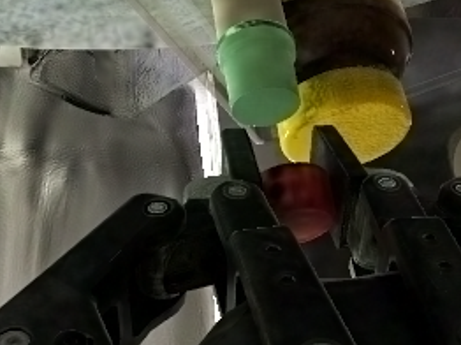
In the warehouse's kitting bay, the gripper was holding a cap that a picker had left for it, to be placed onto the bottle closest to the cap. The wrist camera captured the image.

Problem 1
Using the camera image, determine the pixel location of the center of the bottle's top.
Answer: (266, 107)
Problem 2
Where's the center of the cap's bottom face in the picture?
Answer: (287, 185)
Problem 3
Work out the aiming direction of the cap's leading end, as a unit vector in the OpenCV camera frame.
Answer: [-0.04, -0.76, 0.64]
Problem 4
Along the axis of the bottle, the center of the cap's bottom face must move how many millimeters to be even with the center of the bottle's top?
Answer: 26.6 mm
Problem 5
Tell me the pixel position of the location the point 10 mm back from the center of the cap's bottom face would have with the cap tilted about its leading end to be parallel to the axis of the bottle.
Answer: (292, 218)
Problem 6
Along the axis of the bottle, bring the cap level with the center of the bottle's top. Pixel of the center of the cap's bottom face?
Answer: (273, 107)
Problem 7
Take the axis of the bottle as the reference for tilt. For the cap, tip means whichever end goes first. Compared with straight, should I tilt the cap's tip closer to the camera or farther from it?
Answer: Closer to the camera.
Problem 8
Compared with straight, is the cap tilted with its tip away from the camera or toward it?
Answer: It's tilted with its tip away from the camera.
